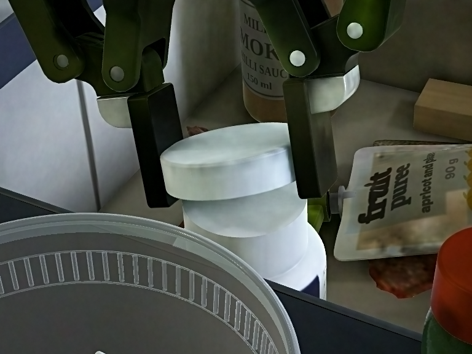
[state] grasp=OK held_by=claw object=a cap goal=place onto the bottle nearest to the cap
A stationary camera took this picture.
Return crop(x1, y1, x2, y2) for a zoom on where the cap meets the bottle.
crop(160, 100, 370, 310)
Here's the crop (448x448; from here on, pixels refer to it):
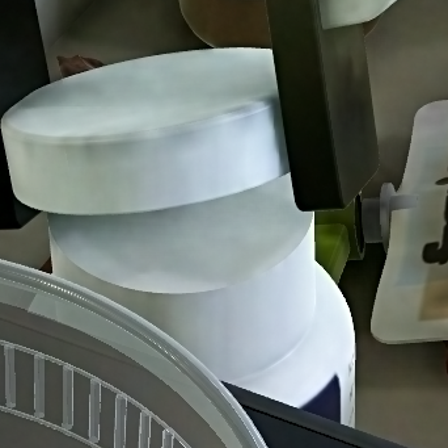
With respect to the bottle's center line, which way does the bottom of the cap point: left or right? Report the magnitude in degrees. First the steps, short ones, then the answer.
Bottom at [168, 164]
10 mm back along its center line: [156, 99]
If it were straight, that would be at [165, 109]
The difference has a component of 8.1 px left
At about 6.81 px/mm, that's 8.1 / 6.81 = 1.2 mm
Its top leans asin(1.2 / 10) = 7° that way, so its bottom points right
Final answer: 7 degrees right
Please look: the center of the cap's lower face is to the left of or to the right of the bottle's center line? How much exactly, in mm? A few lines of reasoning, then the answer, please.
Bottom at [168, 164], bottle at [180, 206]
Gap along the axis ≈ 11.5 mm
Pushed straight on, it lands at [171, 224]
Its miss has a component of 10.2 px left
Scale that way ≈ 6.58 px/mm
Offset = 10.2 / 6.58 = 1.6 mm
Final answer: 1.6 mm left
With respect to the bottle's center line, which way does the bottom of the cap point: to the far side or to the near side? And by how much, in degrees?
22 degrees to the near side
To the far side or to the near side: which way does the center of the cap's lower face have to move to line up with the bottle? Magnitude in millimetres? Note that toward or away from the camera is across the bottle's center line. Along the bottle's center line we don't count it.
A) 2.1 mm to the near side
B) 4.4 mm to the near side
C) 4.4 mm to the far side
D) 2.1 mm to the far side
C
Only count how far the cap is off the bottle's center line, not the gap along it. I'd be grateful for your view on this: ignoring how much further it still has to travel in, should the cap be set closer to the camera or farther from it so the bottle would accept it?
farther
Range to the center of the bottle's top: 38.6 cm
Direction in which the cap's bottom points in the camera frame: [0.17, 0.95, 0.27]
